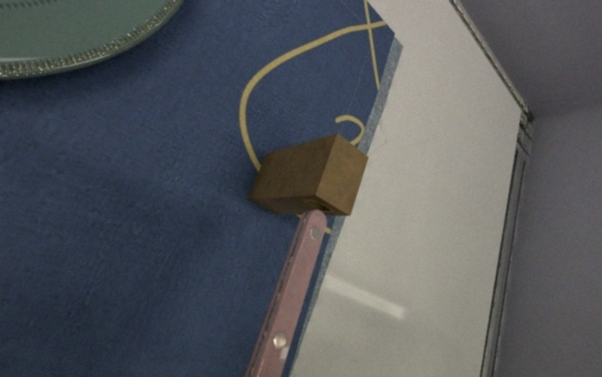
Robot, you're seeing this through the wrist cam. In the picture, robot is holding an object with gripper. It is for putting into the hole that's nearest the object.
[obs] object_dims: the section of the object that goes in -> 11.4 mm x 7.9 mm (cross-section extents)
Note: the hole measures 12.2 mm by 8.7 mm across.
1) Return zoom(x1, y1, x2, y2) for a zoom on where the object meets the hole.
zoom(280, 180, 390, 290)
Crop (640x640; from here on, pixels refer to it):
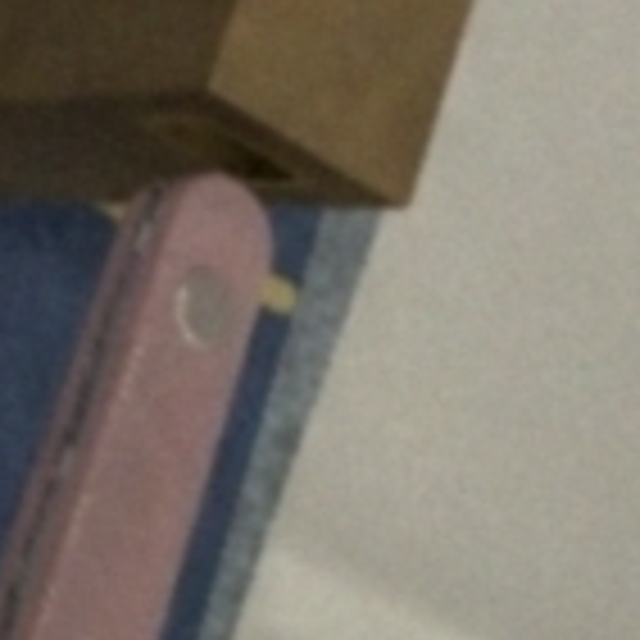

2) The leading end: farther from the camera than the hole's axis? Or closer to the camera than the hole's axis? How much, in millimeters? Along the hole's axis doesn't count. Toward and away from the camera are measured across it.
4.8 mm closer

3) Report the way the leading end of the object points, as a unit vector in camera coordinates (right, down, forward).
[0.31, -0.82, 0.48]

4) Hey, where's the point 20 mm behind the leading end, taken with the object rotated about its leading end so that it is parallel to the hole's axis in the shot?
(135, 418)

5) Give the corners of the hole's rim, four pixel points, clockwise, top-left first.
(142, 123), (204, 120), (306, 181), (241, 181)

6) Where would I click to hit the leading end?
(214, 188)

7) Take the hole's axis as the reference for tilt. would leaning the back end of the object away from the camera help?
yes

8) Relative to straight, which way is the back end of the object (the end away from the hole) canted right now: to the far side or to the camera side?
Camera side

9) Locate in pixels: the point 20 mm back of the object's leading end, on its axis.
(141, 409)

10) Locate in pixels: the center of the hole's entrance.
(224, 151)

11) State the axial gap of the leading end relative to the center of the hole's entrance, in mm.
4.6

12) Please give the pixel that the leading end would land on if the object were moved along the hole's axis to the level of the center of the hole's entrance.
(231, 138)

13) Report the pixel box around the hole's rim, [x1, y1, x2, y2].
[142, 120, 306, 181]

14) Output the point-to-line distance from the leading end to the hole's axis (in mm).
4.8
